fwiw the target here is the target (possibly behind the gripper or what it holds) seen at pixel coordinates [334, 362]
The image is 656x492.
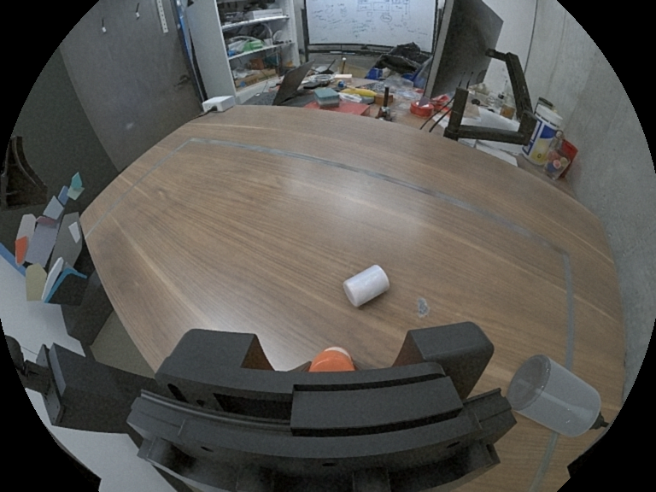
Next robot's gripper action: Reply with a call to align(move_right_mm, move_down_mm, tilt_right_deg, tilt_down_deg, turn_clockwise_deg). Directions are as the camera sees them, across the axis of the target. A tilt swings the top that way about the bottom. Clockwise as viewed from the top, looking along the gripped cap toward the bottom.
align(1.4, -6.7, -3, -19, 0)
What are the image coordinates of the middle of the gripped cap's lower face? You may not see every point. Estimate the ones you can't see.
(332,370)
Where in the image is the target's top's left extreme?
(318,362)
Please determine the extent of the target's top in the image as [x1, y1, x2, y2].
[318, 346, 351, 378]
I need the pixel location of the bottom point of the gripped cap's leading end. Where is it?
(332,389)
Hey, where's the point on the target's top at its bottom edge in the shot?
(335,378)
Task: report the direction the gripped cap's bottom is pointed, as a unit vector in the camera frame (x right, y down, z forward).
[0.02, 0.29, 0.96]
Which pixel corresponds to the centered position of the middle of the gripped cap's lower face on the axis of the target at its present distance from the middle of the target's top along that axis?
(334,360)
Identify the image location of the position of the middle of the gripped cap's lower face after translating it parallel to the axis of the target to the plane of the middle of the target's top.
(332,371)
